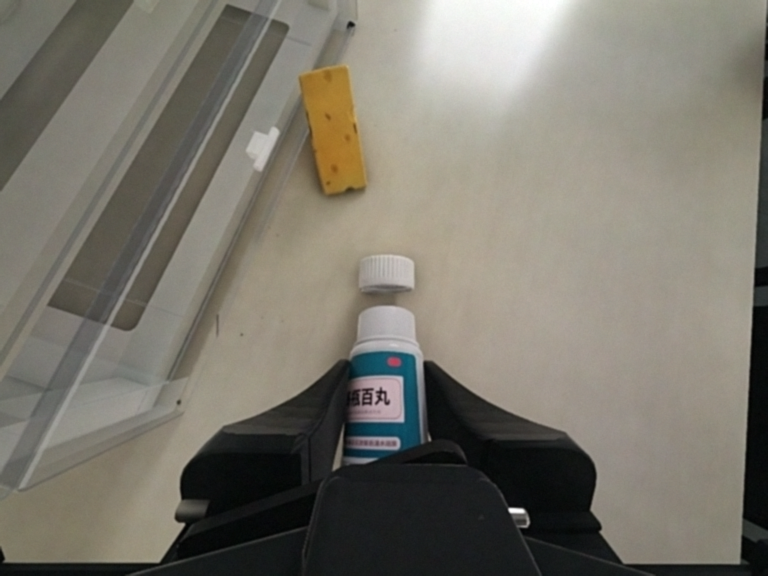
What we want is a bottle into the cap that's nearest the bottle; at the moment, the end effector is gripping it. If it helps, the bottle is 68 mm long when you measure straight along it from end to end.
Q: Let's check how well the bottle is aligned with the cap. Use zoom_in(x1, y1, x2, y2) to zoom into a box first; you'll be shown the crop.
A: zoom_in(230, 210, 530, 510)
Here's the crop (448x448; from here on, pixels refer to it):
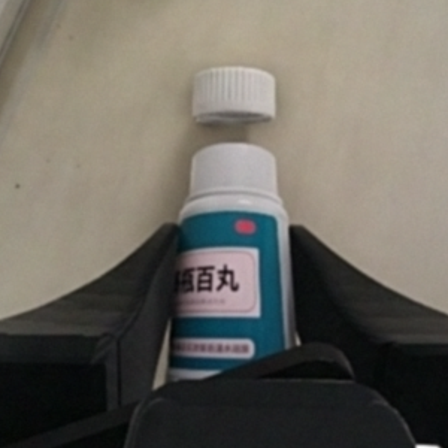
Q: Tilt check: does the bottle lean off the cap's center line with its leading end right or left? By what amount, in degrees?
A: left, 0.4 deg
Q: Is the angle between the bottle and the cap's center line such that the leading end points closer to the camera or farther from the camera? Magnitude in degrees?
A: farther, 23.1 deg
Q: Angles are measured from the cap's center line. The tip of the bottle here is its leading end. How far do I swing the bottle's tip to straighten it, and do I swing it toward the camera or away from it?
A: 23.1°, toward the camera
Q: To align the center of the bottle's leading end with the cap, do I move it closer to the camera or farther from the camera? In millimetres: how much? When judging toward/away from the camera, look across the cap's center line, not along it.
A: Unclear from this view: probably between 10 mm farther and 27 mm farther. I'd look again from closer, or from another side.
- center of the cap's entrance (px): (233, 118)
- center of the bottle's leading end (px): (233, 162)
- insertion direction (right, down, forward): [0.02, -0.99, 0.17]
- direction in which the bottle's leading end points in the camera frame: [0.01, -0.84, 0.54]
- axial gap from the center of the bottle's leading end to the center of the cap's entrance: 20 mm
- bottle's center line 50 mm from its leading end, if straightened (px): (231, 308)
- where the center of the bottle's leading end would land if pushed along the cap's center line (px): (234, 110)
